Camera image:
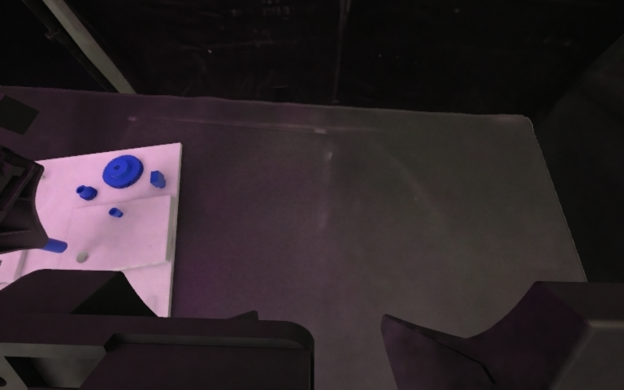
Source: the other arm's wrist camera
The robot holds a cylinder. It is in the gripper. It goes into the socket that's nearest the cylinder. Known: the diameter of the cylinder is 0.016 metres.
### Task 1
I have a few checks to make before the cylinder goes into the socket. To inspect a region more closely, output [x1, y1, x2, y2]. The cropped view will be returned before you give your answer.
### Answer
[20, 200, 120, 300]
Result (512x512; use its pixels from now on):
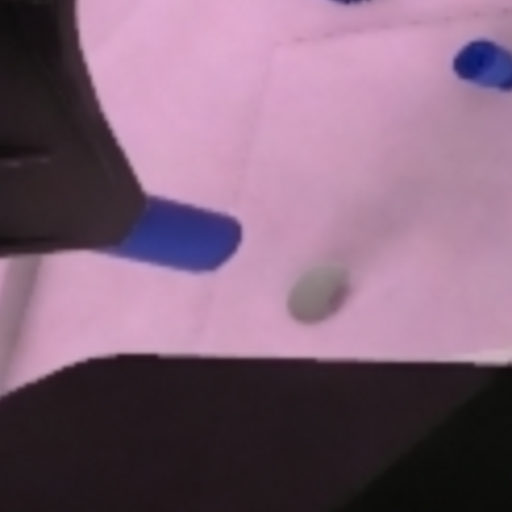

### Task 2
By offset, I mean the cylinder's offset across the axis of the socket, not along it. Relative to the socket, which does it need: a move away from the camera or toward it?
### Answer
toward

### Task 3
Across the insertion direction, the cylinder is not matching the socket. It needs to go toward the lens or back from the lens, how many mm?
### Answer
Toward the lens, 8.6 mm.

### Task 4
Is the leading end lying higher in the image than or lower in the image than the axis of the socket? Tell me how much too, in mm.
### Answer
Higher, 6.0 mm

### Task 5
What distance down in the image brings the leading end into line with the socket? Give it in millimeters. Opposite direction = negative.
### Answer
6.0
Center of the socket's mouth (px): (319, 292)
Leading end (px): (210, 243)
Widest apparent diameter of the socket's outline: 72 px
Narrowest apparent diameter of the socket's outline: 49 px
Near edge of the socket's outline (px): (346, 298)
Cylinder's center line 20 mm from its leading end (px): (141, 227)
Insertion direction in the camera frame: [0.01, 0.41, 0.91]
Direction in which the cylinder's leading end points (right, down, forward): [-0.05, 0.40, 0.92]
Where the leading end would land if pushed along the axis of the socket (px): (303, 265)
